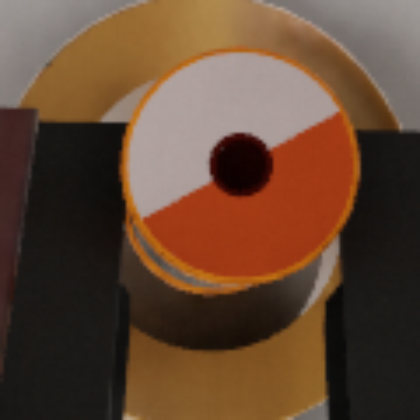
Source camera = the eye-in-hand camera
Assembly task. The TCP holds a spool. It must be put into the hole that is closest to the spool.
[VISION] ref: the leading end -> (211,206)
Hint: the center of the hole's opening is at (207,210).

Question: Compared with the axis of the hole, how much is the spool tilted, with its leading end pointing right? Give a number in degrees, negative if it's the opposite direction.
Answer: 1

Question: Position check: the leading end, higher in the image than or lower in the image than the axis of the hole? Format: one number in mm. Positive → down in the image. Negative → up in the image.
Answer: 0

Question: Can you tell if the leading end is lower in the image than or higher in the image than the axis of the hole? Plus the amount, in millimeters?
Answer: 0 mm

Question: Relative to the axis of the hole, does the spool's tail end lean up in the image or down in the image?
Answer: Down

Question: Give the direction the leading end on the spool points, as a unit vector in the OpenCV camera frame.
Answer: [-0.04, 0.05, 1.00]

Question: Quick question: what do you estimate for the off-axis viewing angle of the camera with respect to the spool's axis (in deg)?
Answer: 4 degrees

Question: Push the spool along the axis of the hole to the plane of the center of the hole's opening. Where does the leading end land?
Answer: (209,210)

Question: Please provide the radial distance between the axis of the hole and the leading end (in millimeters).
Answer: 0 mm
